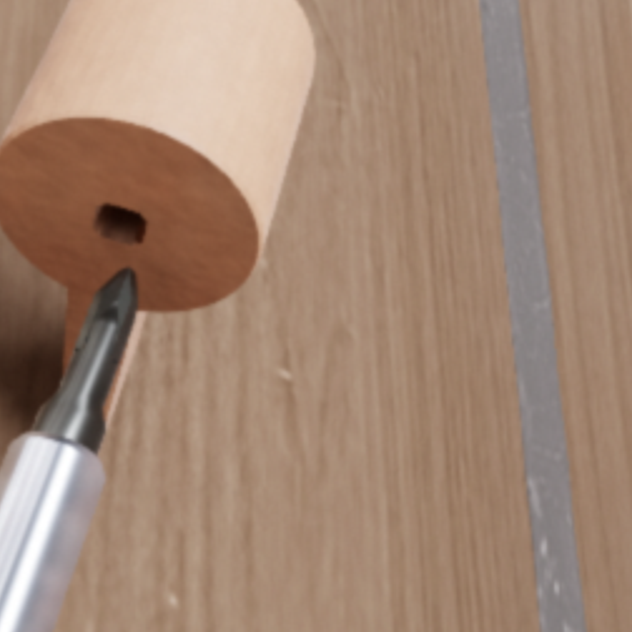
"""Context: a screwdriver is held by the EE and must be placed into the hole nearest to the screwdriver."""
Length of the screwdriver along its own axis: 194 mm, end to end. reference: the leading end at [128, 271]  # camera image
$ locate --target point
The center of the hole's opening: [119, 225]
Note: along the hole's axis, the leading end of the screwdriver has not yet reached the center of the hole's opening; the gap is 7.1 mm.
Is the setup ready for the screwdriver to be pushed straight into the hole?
No. Swing the screwdriver's rear end 4° to the near side, pivoting on its leading end. Move the screwdriver 0.24 cm left and 0.31 cm to the far side. Then guide it straight in.
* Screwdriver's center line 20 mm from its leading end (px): [55, 463]
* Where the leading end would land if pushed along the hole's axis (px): [150, 213]
